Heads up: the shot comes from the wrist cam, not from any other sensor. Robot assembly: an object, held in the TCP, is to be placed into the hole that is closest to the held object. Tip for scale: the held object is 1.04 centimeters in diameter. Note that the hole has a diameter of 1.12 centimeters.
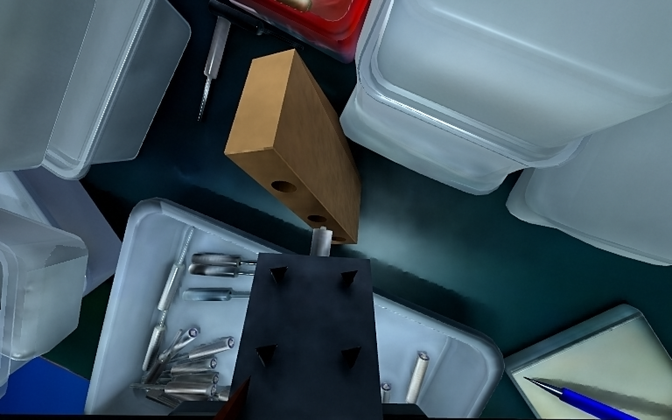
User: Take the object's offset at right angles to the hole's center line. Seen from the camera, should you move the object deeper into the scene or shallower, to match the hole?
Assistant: Deeper
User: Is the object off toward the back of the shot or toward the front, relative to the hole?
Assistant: Toward the front
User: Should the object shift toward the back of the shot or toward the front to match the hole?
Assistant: Toward the back
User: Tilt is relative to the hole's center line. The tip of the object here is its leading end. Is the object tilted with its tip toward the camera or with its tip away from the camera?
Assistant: It's tilted 15° with its tip toward the camera.
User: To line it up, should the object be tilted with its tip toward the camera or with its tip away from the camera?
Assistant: Tilt it 15° with its tip away from the camera.
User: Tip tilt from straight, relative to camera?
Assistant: 15° toward the camera.
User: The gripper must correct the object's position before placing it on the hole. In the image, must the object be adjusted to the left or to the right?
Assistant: To the left
